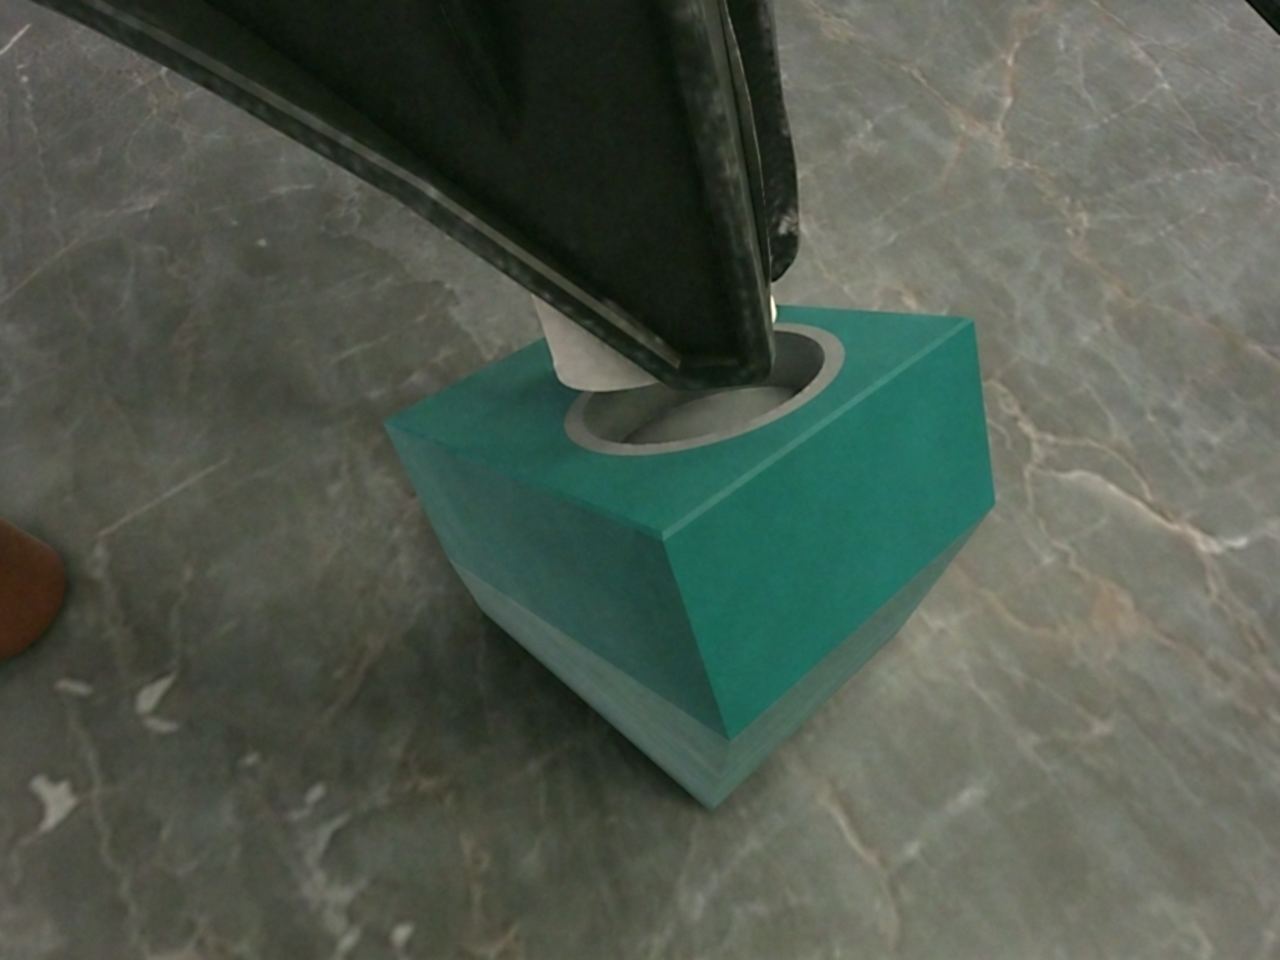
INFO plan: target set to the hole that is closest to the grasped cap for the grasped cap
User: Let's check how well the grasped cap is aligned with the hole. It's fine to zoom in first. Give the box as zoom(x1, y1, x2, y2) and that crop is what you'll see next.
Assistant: zoom(460, 150, 950, 640)
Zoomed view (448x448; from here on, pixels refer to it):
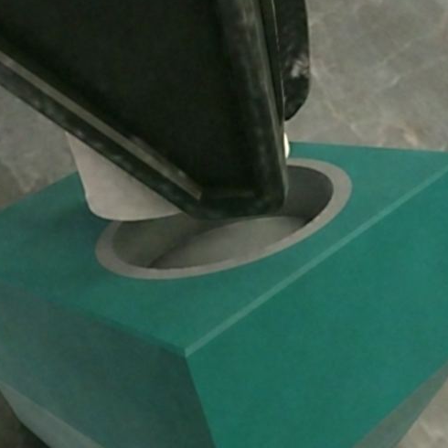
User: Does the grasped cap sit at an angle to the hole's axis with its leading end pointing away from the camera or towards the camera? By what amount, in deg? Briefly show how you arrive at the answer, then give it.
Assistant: If it were straight, the grasped cap would be seen about 72° from end-on
It's seen about 73° from end-on
Its tail end leans 73 - 72 = 1° away from the camera, so its leading end points towards the camera
Answer: towards, 1°
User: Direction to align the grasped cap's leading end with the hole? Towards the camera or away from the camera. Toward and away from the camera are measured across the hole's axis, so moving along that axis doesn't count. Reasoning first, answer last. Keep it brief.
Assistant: Leading end at (187, 174), hole at (219, 212)
Gap along the axis ≈ 5.7 mm
Pushed straight in, it lands at (197, 209)
Its miss has a component of 8.8 px away from the camera
Scale that way ≈ 2.43 px/mm
Offset = 8.8 / 2.43 = 3.6 mm
Answer: towards
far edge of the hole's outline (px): (207, 176)
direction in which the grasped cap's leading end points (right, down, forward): [0.28, 0.86, 0.44]
